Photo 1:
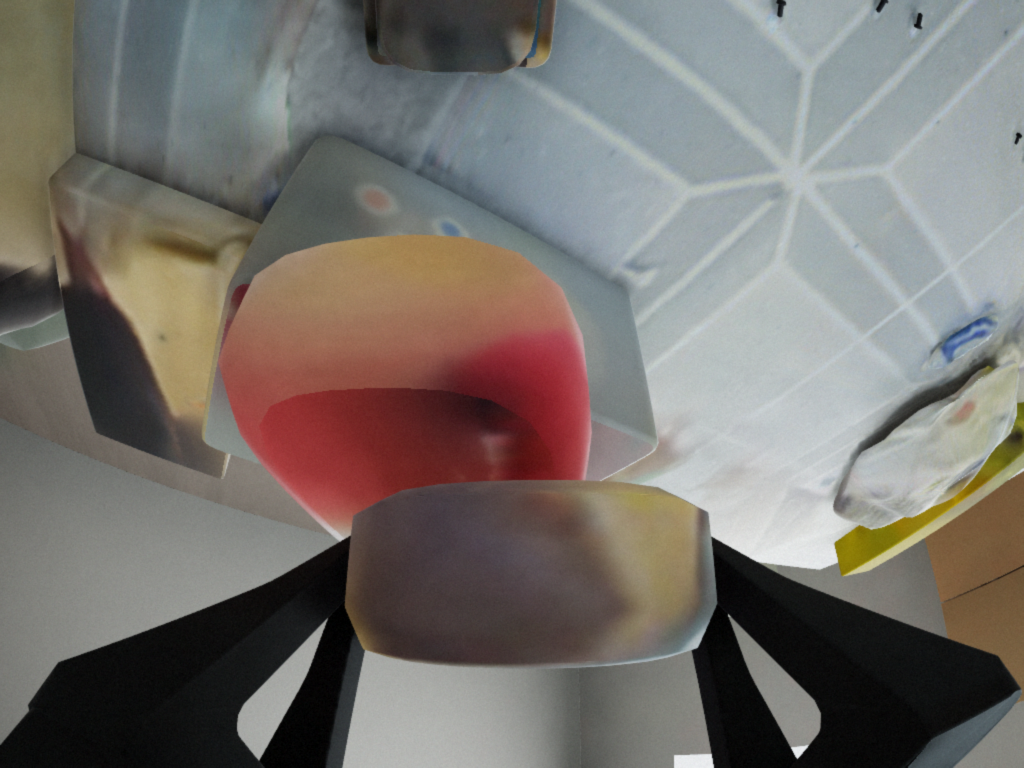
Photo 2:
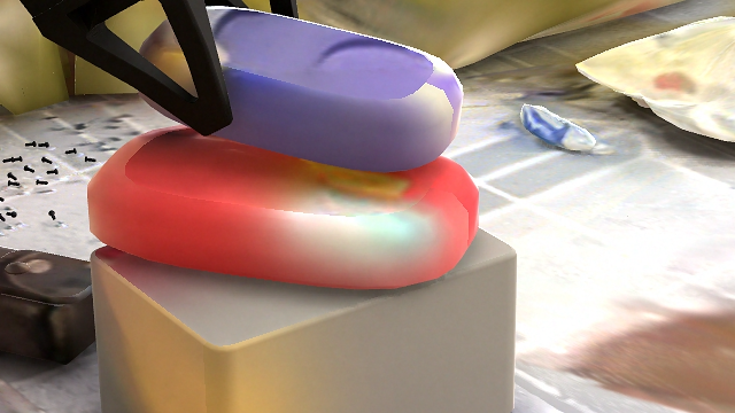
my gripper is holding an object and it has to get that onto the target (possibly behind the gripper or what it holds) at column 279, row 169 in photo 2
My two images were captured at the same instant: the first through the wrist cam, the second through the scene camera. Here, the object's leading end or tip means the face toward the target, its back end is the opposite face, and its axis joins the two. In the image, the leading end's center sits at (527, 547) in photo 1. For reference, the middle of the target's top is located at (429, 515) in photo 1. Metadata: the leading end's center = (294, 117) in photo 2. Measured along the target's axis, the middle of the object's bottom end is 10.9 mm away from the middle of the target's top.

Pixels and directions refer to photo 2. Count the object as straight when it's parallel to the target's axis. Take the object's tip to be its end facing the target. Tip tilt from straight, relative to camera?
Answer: 3.2° away from the camera.
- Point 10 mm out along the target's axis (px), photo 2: (279, 146)

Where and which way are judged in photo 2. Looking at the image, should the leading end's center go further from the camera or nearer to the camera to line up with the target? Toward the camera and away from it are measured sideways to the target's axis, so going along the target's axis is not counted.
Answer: Nearer

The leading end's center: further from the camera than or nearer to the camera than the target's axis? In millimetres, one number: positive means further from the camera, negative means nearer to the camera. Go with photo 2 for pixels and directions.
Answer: 27.1
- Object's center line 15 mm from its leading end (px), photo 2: (297, 83)
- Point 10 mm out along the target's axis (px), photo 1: (426, 548)
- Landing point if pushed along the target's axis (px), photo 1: (527, 510)

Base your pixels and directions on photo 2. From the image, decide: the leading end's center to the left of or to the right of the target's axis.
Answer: Right
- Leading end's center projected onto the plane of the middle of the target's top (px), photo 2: (295, 141)

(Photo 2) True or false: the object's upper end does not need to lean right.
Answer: true
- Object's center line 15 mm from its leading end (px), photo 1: (527, 604)

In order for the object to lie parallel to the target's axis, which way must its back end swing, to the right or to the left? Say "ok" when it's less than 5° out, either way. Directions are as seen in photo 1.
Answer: ok

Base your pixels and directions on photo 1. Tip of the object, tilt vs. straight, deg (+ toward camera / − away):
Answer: 7.3°

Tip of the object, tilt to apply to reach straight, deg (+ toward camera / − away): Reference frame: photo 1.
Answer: -7.3°
